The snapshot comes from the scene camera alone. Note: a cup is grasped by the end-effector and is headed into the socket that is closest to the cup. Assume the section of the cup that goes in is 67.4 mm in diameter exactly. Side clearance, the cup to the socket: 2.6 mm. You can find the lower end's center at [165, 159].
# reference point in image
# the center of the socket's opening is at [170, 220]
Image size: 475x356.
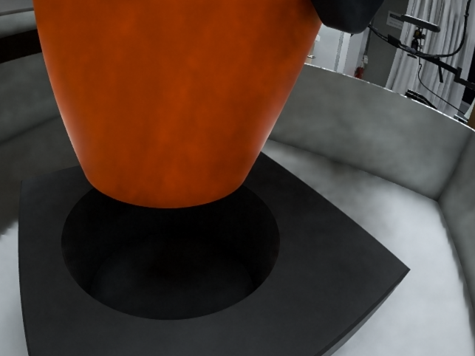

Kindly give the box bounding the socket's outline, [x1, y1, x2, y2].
[61, 166, 279, 319]
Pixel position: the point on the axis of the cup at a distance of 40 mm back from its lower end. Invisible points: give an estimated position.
[176, 26]
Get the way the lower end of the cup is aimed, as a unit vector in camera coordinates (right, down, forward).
[-0.14, 0.77, 0.62]
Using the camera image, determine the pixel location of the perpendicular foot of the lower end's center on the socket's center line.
[169, 171]
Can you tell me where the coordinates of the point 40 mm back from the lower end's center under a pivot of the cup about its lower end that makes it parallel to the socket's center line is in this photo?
[169, 25]
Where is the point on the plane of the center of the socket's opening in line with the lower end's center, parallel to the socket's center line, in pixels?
[166, 206]
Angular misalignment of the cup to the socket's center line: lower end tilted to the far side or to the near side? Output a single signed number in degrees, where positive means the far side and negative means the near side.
+1
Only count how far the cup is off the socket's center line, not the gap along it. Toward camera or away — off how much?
7.5 mm away from the camera.
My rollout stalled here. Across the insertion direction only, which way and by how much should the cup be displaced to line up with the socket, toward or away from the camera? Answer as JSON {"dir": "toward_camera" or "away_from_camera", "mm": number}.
{"dir": "toward_camera", "mm": 7.5}
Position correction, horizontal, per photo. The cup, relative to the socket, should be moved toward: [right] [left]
Right
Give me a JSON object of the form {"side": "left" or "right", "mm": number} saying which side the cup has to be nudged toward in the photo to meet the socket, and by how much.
{"side": "right", "mm": 1.3}
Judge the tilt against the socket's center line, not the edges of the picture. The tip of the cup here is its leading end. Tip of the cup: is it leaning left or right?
Left.
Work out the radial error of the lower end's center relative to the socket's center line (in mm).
7.6 mm
